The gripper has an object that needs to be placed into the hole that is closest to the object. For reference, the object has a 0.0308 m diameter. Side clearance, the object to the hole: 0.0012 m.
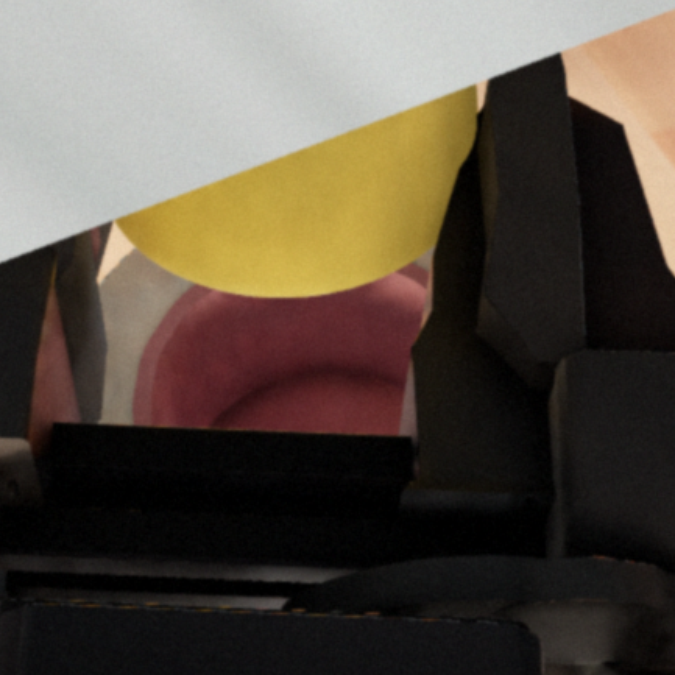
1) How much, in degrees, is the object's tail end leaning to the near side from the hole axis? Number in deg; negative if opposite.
-10
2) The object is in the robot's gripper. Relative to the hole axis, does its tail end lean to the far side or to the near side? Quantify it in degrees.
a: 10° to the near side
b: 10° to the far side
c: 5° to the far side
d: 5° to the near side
b
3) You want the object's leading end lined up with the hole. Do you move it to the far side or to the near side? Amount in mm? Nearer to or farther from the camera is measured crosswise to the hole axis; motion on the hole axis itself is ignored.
3.8 mm to the far side
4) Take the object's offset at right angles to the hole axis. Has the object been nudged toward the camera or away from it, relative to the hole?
Toward it
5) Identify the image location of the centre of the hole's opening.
(315, 392)
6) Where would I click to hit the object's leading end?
(290, 175)
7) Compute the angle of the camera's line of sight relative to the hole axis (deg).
30
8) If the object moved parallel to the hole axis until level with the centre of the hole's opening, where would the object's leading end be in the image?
(315, 426)
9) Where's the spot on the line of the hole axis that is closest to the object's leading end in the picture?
(290, 138)
